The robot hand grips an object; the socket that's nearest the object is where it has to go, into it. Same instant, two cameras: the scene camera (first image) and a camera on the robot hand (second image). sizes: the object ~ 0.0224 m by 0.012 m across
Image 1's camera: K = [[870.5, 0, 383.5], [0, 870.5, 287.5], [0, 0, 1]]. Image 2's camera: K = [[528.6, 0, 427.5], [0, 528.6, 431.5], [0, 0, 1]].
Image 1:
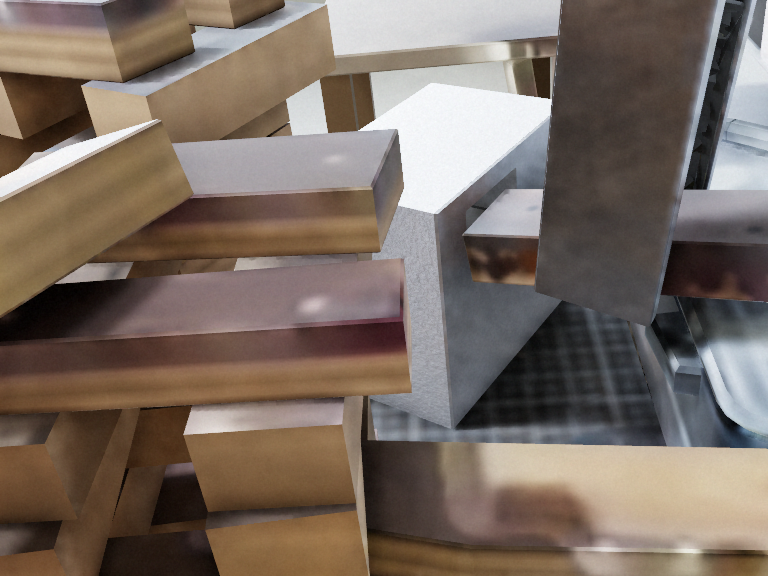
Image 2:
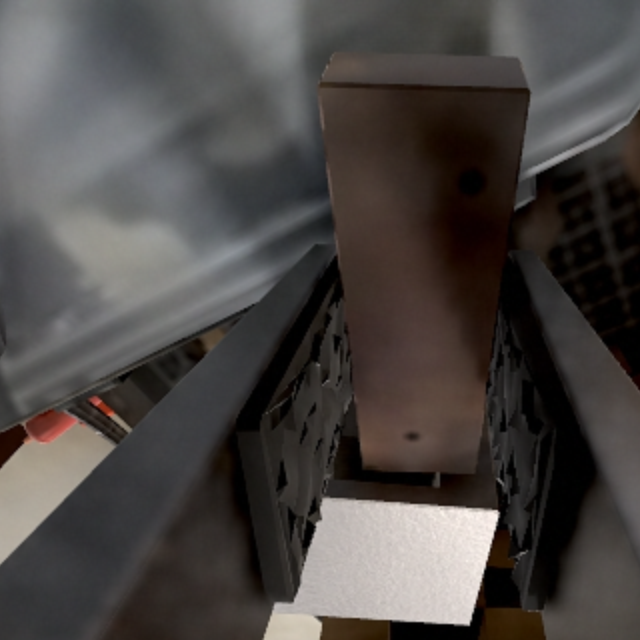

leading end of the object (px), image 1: [488, 234]
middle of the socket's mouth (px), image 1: [492, 214]
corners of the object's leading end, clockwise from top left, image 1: [504, 188], [513, 234], [472, 282], [461, 234]
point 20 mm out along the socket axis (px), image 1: [573, 232]
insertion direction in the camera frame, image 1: [-0.82, -0.24, 0.52]
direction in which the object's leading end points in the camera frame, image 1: [-0.83, -0.07, 0.55]
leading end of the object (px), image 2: [420, 449]
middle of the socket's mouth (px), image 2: [383, 460]
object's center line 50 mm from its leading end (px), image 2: [423, 215]
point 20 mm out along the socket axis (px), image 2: [387, 380]
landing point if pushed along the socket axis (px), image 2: [419, 460]
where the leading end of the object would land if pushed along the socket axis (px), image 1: [477, 231]
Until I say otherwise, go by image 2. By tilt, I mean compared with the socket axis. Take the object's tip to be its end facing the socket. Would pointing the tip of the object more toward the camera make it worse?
No
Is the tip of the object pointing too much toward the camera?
No
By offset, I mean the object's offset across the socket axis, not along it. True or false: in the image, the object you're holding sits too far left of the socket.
False
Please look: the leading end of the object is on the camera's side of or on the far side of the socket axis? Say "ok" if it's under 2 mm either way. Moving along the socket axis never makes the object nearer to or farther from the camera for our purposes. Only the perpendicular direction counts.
ok
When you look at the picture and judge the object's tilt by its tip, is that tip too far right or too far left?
The tip is too far right.
